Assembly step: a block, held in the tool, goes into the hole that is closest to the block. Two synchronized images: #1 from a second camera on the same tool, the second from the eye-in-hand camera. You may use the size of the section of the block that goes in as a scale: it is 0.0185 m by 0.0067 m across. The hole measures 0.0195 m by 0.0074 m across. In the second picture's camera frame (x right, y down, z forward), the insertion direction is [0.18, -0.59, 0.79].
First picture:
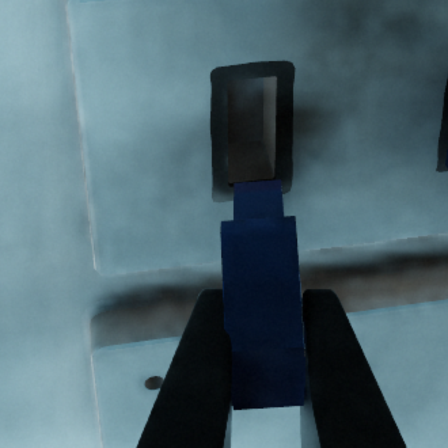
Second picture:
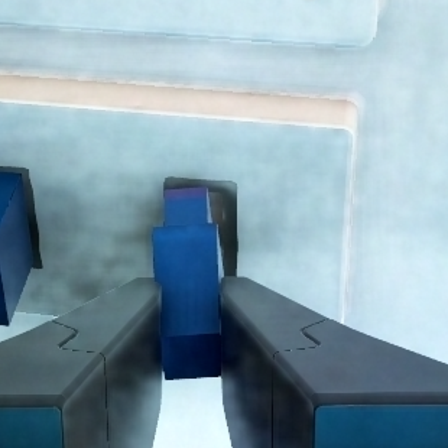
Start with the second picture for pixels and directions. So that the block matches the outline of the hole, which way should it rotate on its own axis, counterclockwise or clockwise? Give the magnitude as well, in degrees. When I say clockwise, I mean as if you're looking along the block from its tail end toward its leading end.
4 degrees clockwise
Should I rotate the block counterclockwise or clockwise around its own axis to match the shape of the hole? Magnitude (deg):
4 degrees clockwise
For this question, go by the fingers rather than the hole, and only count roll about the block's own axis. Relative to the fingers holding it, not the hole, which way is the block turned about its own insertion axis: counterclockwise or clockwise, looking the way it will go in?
Counterclockwise
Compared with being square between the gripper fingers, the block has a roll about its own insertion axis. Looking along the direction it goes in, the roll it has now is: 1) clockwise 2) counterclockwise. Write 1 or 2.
2
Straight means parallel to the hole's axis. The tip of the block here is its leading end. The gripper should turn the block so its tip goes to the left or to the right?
So the tip goes to the right.
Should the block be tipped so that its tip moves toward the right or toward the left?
Its tip should move toward the right.
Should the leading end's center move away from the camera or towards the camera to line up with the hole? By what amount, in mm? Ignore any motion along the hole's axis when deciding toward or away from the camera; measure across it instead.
10.0 mm away
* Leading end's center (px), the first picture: (262, 232)
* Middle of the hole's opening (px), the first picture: (252, 133)
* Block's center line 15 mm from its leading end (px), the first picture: (265, 310)
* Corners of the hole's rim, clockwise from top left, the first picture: (226, 80), (278, 75), (276, 182), (228, 187)
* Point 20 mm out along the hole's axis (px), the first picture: (279, 225)
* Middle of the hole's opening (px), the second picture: (201, 233)
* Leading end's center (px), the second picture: (192, 230)
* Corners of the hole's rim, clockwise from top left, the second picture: (178, 189), (222, 192), (224, 276), (182, 272)
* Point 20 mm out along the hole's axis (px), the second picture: (182, 318)
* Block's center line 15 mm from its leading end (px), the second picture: (192, 300)
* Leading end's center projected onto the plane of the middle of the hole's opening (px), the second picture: (202, 189)
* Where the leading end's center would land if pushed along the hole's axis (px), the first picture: (250, 187)
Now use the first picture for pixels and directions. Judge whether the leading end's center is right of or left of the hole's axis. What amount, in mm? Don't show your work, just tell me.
2.5 mm left
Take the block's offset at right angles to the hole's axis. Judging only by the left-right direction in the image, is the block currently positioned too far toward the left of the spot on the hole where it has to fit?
Yes
